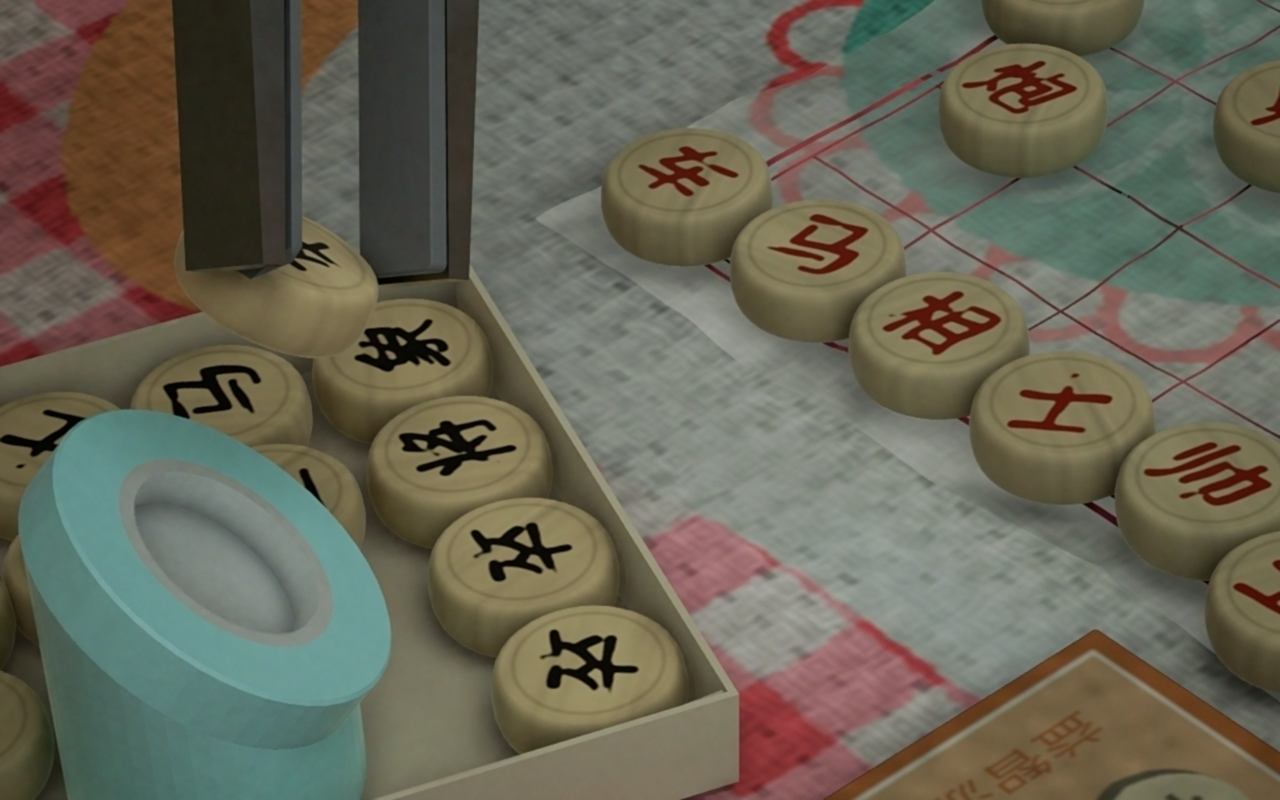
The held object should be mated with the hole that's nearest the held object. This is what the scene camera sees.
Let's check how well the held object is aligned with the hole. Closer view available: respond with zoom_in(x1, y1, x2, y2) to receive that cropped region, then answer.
zoom_in(0, 200, 560, 760)
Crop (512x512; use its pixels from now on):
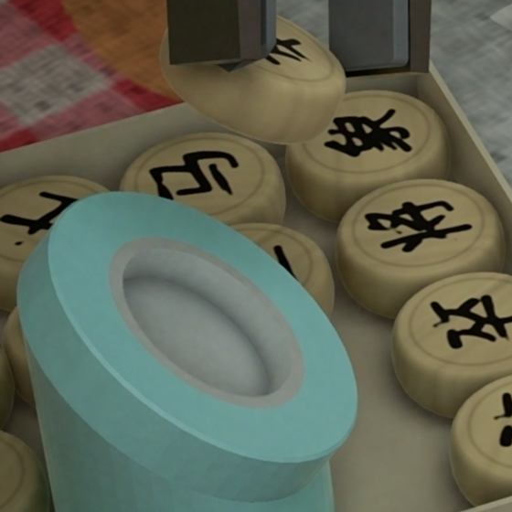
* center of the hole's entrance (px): [207, 321]
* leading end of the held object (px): [237, 101]
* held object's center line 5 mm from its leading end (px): [250, 73]
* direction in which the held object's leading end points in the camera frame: [-0.43, 0.83, 0.35]
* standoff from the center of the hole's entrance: 27.7 mm
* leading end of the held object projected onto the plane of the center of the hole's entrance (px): [142, 224]
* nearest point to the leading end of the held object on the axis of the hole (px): [305, 199]
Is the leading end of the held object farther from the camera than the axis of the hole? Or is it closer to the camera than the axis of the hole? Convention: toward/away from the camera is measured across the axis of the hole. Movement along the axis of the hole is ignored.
farther
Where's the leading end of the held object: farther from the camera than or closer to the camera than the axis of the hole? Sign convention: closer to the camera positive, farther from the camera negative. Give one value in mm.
-11.0
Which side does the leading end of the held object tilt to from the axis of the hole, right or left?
right
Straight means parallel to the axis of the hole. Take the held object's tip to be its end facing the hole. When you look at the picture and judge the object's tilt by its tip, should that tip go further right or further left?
The tip should go further left.
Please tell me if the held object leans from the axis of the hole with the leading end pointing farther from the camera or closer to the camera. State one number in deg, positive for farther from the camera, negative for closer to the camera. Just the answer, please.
-7
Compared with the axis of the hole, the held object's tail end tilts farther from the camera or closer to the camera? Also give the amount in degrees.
farther, 7 deg
